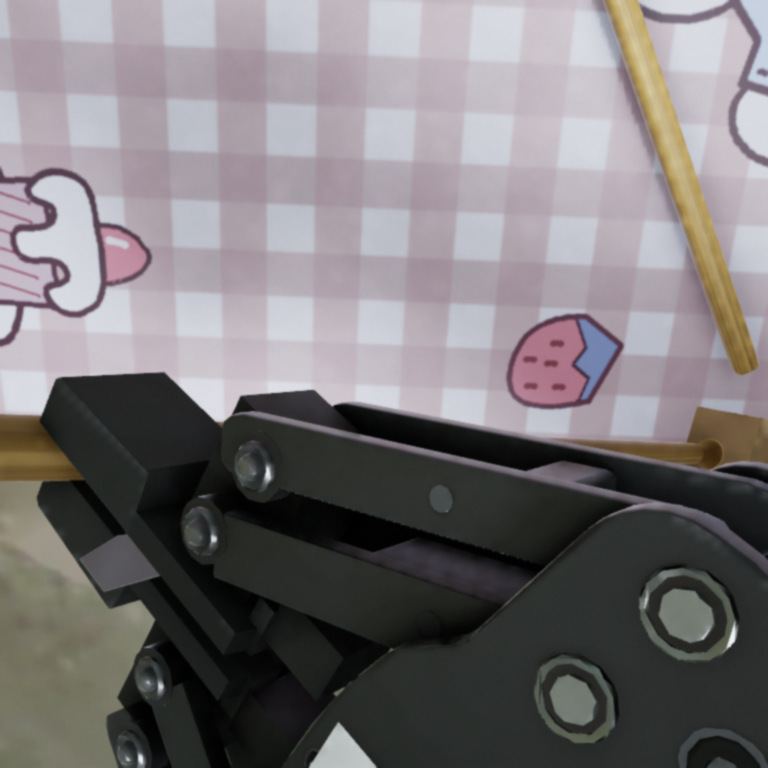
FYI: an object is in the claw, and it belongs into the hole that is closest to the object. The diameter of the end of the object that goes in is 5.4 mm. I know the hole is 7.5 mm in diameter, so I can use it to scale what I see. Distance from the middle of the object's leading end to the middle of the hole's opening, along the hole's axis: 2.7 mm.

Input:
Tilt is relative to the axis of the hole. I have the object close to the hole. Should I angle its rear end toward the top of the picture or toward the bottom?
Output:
Top

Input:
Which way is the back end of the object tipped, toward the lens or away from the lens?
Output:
Toward the lens

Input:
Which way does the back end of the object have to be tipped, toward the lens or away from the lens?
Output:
Away from the lens

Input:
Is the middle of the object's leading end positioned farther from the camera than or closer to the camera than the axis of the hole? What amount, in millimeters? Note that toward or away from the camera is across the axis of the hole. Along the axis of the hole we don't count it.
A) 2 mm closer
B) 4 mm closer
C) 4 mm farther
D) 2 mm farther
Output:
D

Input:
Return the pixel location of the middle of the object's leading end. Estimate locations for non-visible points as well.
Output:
[695, 453]

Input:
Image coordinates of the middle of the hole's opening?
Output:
[708, 454]

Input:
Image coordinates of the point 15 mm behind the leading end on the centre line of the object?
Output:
[666, 453]

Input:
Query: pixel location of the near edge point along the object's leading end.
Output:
[705, 457]

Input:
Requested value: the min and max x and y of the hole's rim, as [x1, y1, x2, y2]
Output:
[694, 439, 722, 469]

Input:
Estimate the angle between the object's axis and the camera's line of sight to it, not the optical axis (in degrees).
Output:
26

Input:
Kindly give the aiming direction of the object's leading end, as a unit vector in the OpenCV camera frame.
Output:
[0.72, 0.06, 0.69]

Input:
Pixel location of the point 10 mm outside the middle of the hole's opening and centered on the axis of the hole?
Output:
[687, 445]

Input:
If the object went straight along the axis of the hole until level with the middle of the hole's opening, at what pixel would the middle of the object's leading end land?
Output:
[701, 455]
